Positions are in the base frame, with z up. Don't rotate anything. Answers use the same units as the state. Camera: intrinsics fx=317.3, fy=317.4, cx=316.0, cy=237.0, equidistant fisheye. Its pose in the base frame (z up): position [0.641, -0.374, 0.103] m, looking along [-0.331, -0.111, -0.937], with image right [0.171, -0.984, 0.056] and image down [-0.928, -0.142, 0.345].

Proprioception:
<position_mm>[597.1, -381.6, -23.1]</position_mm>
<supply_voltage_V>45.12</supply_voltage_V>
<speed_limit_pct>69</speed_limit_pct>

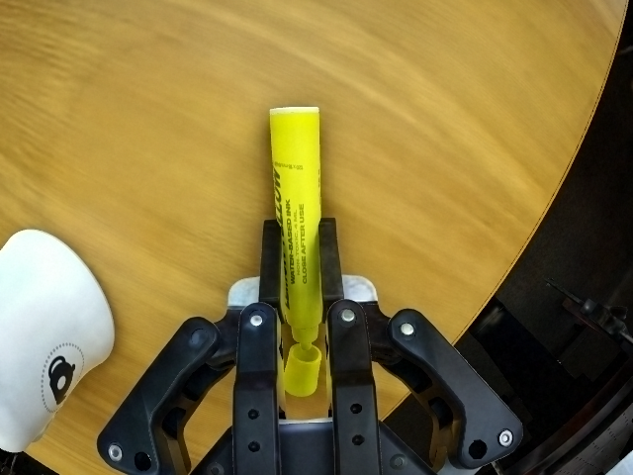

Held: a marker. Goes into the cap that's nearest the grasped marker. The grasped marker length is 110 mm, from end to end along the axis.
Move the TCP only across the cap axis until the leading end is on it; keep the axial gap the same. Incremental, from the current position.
[0.0, 0.2, 1.8]
